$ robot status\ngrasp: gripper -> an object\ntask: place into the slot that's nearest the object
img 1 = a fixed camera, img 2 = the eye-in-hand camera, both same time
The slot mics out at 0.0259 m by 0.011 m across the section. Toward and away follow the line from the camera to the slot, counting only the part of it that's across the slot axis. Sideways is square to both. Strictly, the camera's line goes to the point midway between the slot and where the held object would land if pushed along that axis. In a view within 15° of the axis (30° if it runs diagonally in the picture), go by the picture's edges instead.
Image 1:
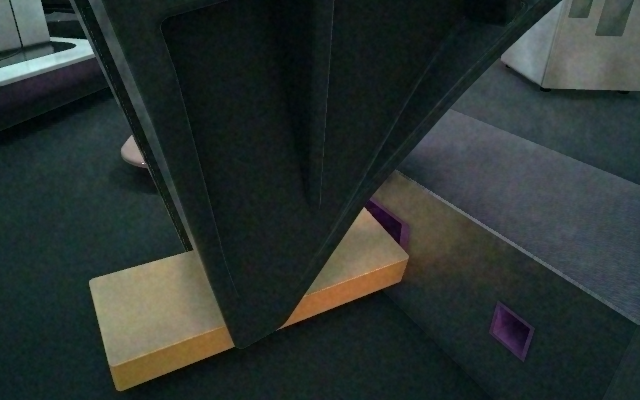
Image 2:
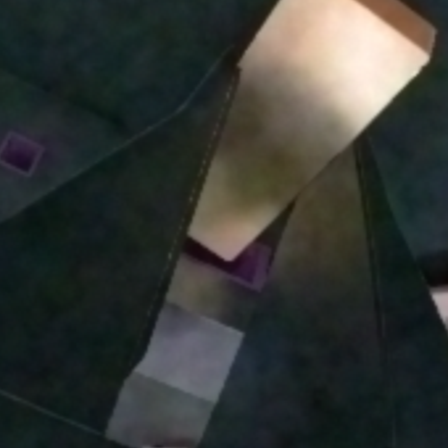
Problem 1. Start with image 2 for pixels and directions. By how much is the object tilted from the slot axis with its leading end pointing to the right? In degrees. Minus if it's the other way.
1

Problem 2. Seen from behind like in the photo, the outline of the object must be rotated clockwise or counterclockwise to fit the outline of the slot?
counterclockwise

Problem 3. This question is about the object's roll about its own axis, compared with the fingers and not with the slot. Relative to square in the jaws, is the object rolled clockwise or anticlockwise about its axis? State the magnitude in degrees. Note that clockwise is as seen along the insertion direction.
clockwise, 11°

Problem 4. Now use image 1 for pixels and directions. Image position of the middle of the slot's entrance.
x=372, y=219

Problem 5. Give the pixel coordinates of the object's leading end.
x=380, y=240

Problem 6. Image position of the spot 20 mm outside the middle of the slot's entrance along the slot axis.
x=313, y=236

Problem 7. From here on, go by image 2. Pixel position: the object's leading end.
x=195, y=221

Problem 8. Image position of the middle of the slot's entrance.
x=211, y=244

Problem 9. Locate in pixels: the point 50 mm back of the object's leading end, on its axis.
x=298, y=93

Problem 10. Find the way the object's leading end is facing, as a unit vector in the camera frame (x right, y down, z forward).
[-0.36, 0.51, 0.78]

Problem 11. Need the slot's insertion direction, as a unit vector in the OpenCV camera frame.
[-0.38, 0.50, 0.78]

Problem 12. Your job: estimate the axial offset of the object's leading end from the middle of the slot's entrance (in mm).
0.8 mm

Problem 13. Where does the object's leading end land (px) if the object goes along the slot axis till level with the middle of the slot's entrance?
x=194, y=222

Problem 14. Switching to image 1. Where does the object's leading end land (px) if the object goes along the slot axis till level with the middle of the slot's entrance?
x=383, y=239
